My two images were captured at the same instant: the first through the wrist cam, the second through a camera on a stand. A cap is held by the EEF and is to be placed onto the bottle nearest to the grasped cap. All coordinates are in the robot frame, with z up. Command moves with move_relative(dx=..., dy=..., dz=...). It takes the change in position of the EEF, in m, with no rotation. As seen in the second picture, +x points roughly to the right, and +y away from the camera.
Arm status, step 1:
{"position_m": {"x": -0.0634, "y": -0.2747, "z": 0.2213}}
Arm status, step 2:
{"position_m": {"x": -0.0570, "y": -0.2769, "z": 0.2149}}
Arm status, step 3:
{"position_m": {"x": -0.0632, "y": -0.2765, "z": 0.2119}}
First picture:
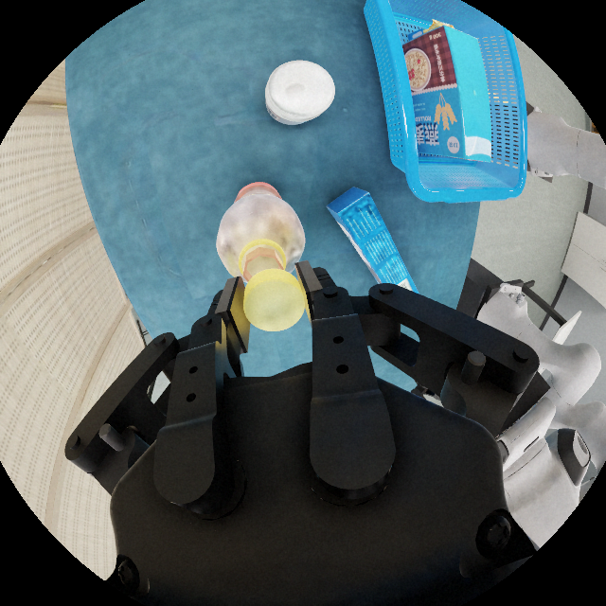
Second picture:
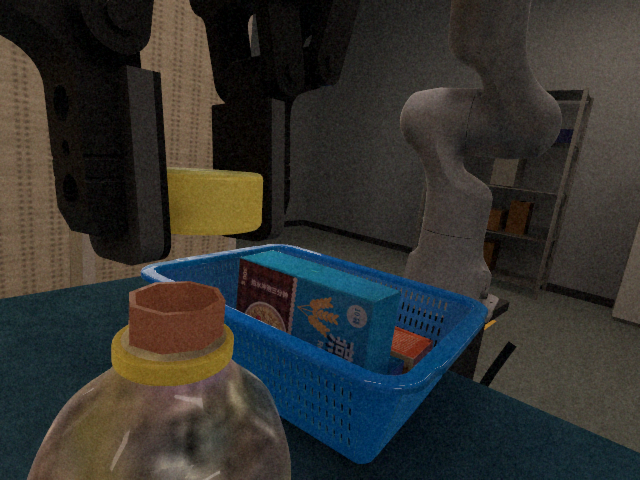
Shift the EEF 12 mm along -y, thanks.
move_relative(dx=0.0000, dy=-0.0120, dz=0.0000)

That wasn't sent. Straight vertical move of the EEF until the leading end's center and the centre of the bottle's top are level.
move_relative(dx=0.0000, dy=0.0000, dz=-0.0191)

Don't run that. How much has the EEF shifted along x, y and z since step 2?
{"x": -0.0062, "y": 0.0004, "z": -0.0030}
